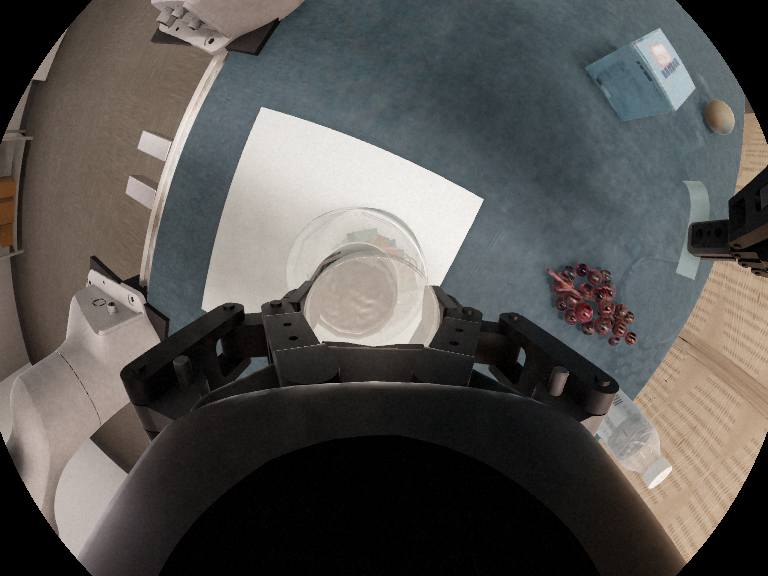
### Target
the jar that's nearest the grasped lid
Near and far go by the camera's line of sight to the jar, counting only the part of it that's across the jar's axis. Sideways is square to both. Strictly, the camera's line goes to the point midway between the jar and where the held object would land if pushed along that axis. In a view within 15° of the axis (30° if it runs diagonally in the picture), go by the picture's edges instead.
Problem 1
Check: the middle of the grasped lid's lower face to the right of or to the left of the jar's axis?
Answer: right
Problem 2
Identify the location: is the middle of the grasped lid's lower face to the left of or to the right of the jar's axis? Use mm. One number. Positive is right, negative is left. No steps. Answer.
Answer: 13.0
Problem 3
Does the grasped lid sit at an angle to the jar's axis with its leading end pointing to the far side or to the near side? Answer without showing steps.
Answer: far side
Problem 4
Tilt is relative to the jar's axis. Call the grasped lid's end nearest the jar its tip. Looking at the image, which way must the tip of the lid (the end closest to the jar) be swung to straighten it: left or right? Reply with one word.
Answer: right
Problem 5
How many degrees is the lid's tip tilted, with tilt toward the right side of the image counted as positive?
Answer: -4.9°
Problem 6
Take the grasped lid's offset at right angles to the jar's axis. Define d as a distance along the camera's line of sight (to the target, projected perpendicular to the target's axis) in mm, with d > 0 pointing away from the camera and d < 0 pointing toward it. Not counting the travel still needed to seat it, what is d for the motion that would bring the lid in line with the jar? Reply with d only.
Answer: 9.4
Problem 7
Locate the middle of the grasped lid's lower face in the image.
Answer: x=371, y=316
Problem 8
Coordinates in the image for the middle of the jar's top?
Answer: x=350, y=299
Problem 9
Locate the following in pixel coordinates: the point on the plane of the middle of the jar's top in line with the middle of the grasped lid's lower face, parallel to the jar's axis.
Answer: x=377, y=292
